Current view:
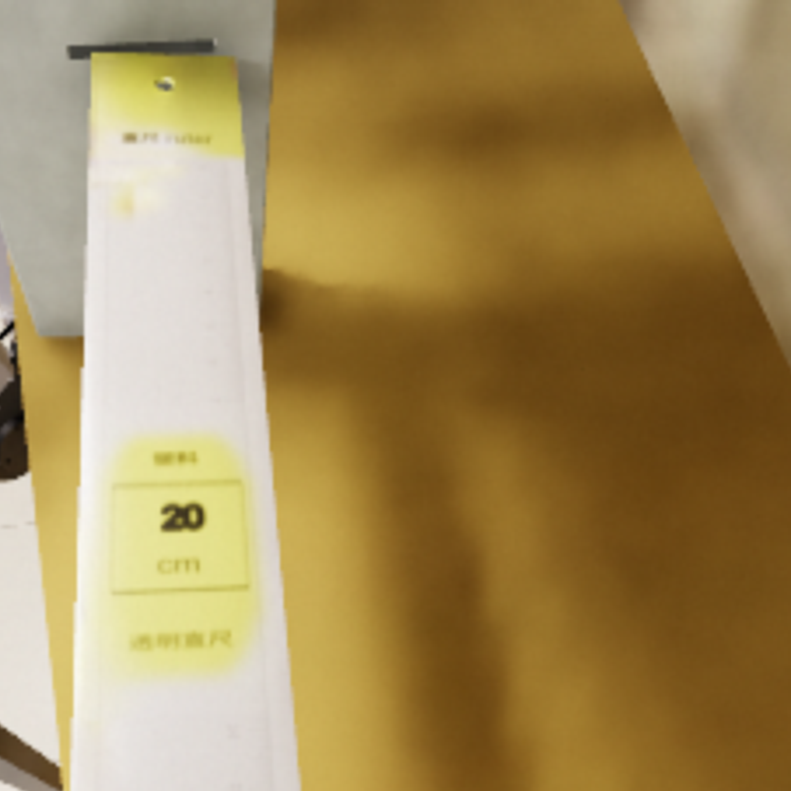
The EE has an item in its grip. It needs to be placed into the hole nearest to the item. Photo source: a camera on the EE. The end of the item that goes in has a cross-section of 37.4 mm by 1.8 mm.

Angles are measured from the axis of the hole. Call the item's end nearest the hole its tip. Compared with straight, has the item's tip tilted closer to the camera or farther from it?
Farther from the camera.
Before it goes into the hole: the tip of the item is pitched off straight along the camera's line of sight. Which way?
Away from the lens
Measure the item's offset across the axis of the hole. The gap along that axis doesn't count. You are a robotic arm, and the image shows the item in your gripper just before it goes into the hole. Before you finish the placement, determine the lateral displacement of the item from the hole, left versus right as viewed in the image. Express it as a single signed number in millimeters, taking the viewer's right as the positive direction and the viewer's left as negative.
+5.9 mm
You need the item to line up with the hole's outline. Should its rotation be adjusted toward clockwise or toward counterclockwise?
It should be adjusted toward counterclockwise.
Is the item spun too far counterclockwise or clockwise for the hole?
Clockwise
